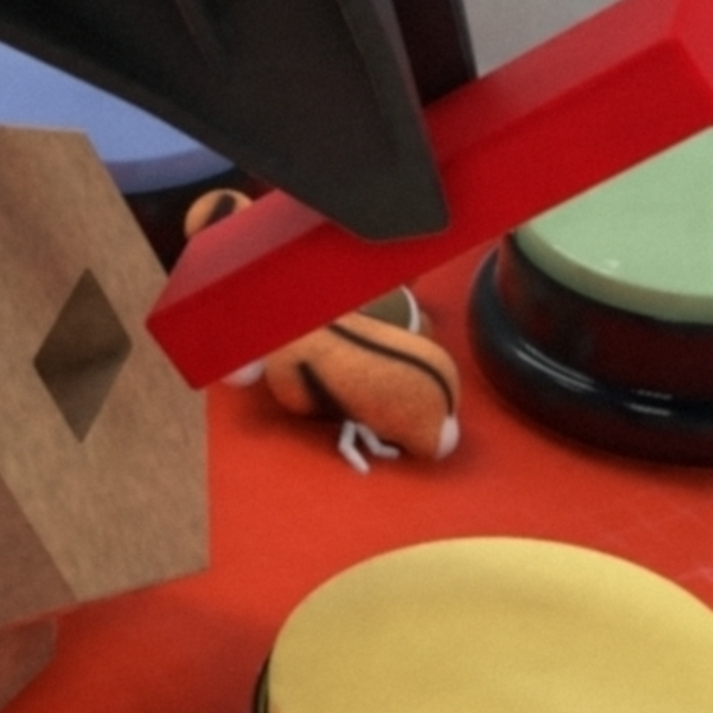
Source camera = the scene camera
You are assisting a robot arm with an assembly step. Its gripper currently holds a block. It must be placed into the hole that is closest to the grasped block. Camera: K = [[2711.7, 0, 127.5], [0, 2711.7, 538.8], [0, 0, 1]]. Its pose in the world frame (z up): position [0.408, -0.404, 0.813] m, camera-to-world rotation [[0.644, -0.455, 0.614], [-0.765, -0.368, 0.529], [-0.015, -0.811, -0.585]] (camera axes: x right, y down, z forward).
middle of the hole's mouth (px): (84, 353)
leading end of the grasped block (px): (191, 314)
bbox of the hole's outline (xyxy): [30, 264, 134, 446]
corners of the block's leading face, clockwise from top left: (190, 235), (241, 305), (192, 397), (137, 324)
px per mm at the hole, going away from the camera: 3.0
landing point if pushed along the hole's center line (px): (83, 352)
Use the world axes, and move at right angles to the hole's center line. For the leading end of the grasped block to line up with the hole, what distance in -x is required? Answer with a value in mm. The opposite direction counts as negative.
0
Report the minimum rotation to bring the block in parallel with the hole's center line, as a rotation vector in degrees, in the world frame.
[8, 4, 0]
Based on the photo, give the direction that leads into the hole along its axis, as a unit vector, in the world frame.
[-0.37, 0.80, -0.47]
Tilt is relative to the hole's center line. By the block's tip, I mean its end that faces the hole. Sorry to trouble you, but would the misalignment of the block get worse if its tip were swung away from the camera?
Yes
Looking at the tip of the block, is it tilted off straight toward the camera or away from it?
Away
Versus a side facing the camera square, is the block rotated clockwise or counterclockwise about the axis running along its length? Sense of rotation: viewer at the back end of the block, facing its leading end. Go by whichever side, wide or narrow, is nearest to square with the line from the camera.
counterclockwise
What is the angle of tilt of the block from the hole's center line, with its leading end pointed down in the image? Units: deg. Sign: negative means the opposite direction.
8
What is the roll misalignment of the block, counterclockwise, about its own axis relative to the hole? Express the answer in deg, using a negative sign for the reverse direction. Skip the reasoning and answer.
-1
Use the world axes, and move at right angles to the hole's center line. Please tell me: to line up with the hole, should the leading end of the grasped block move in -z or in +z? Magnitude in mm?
0 mm
